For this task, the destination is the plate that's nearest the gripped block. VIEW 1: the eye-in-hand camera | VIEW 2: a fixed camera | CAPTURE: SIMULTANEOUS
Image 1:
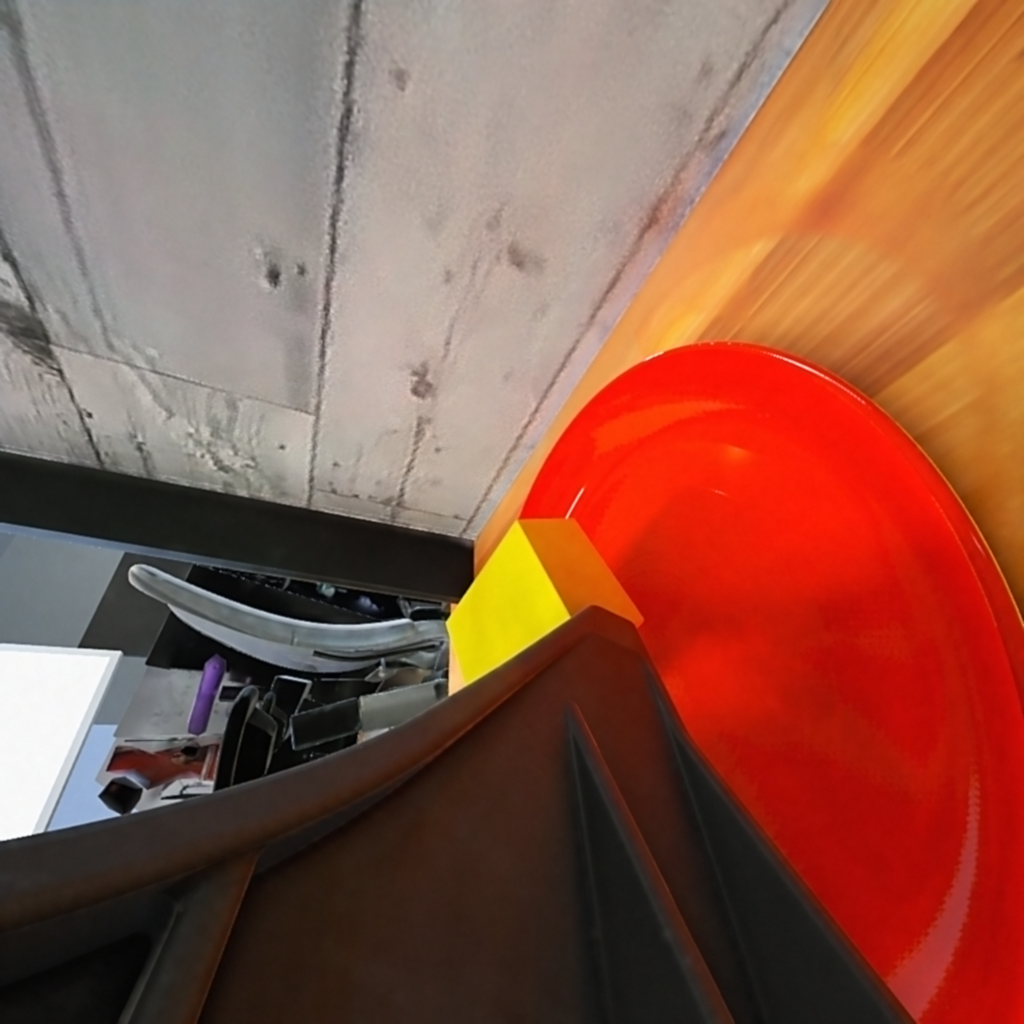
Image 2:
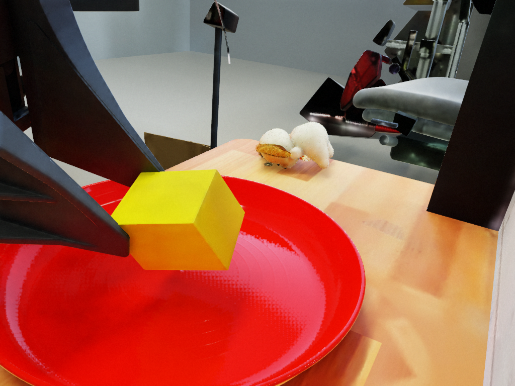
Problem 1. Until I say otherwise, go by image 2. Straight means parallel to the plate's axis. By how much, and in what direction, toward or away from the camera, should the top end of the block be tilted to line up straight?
7° away from the camera
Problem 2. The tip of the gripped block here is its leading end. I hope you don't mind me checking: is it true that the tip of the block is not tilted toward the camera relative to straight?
Yes
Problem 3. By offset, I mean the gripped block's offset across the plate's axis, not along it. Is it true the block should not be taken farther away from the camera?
No
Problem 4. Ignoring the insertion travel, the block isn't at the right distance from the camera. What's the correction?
Move it farther from the camera.
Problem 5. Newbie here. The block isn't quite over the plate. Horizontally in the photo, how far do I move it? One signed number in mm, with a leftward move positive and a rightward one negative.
+7.7 mm
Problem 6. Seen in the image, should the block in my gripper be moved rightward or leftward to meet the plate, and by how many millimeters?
Leftward, 7.7 mm
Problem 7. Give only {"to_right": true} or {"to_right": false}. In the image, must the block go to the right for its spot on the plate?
{"to_right": false}
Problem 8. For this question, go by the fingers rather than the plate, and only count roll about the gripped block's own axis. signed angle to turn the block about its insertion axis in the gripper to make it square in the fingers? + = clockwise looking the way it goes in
+6°
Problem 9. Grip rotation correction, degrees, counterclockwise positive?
-6°
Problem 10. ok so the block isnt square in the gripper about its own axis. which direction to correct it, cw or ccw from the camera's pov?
cw
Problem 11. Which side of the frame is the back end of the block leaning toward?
Left
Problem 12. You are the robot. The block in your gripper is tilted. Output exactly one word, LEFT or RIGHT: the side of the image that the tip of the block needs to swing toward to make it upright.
LEFT
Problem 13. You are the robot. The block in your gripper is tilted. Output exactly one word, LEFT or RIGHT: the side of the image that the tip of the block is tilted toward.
RIGHT
